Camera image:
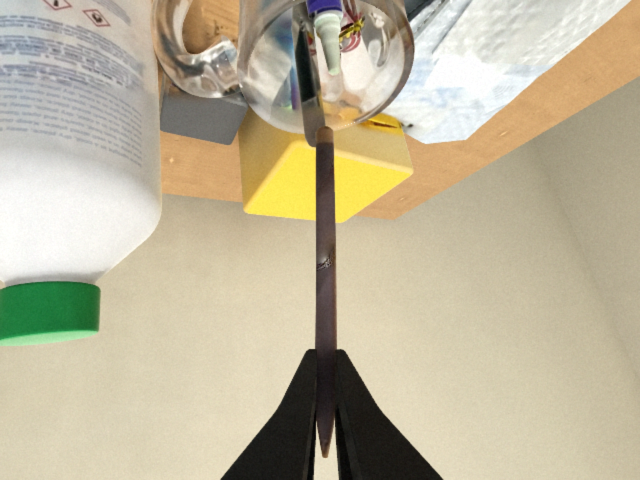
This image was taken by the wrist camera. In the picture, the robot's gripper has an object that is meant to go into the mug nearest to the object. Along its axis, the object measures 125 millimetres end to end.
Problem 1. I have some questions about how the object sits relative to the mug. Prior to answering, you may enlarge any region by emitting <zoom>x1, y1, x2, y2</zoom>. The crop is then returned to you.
<zoom>180, 0, 440, 260</zoom>
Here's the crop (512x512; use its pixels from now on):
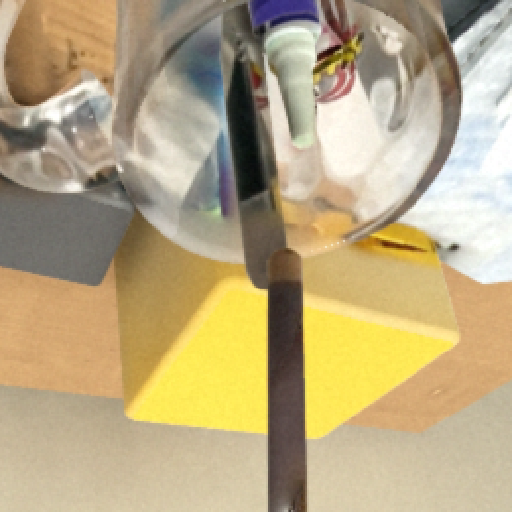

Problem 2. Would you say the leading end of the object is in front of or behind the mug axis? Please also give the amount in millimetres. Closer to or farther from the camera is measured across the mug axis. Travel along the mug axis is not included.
Behind, 13.9 mm

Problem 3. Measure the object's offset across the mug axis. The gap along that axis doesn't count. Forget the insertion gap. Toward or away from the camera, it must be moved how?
Toward the camera

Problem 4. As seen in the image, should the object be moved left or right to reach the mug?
Right

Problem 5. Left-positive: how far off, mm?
5.0 mm

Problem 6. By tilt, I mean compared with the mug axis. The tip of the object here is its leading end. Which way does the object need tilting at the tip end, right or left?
Left

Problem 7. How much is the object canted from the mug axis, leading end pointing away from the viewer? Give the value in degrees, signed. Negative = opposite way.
1

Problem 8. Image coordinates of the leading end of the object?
(285,256)

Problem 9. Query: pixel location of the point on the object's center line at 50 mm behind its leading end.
(285,463)

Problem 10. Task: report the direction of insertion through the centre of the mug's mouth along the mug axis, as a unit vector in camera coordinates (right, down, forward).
[-0.14, -0.93, 0.33]

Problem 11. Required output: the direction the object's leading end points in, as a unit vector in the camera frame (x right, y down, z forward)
[0.00, -0.94, 0.33]

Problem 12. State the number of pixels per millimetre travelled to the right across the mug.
4.8

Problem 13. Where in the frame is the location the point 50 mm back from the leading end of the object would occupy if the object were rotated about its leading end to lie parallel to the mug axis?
(321,460)

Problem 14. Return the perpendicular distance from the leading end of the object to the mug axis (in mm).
14.7 mm
